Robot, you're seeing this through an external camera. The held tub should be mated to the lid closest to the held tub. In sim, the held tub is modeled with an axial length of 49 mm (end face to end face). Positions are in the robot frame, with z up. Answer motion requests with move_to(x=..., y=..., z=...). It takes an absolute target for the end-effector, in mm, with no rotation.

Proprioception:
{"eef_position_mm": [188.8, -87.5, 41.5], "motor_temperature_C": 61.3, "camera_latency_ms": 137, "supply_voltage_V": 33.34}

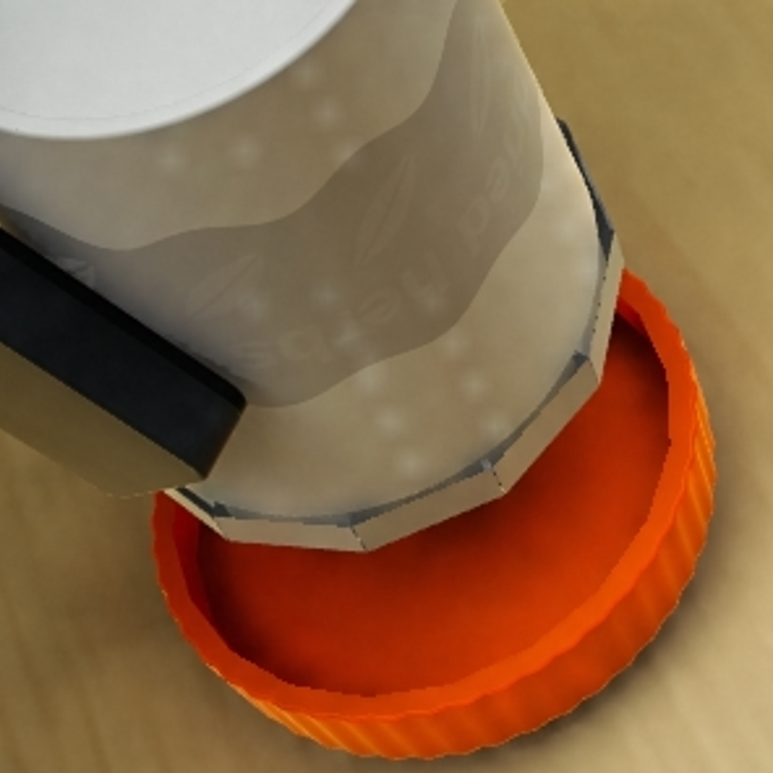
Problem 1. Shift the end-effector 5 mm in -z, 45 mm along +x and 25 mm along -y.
move_to(x=233.8, y=-112.5, z=36.5)
